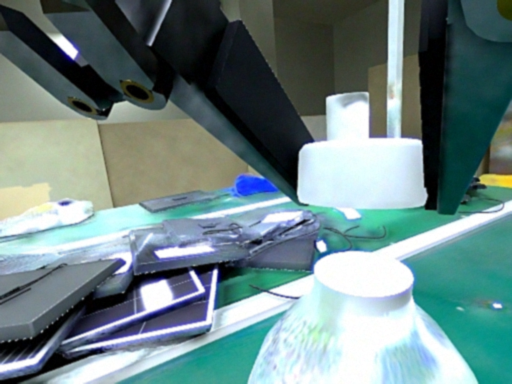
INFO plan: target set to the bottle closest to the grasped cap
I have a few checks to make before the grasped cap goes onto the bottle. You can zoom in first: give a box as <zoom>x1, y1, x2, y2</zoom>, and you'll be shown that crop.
<zoom>240, 100, 490, 350</zoom>
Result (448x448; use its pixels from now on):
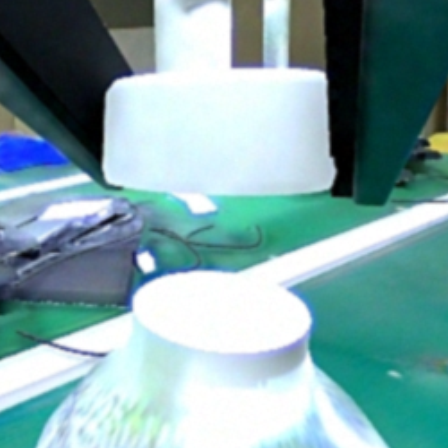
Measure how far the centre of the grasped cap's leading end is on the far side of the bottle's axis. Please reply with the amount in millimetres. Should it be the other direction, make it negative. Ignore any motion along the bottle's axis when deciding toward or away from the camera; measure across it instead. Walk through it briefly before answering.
Lower end at [210, 181], bottle at [216, 305]
Gap along the axis ≈ 24.1 mm
Pushed straight on, it lands at [212, 311]
Its miss has a component of 6.4 px toward the camera
Scale that way ≈ 2.68 px/mm
Offset = 6.4 / 2.68 = 2.4 mm
Answer: -2.4
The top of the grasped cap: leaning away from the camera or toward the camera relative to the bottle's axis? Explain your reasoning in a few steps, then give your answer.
If it were straight, the grasped cap would be seen about 75° from end-on
It's seen about 84° from end-on
Its top leans 84 - 75 = 9° away from the camera, so its lower end points toward the camera
Answer: away
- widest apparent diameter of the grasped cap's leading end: 230 px
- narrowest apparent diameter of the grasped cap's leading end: 24 px
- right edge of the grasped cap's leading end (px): [332, 184]
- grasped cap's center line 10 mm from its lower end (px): [211, 121]
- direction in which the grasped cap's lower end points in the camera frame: [0.01, 1.00, 0.08]
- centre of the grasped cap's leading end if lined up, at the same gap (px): [215, 177]
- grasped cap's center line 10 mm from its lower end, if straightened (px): [210, 122]
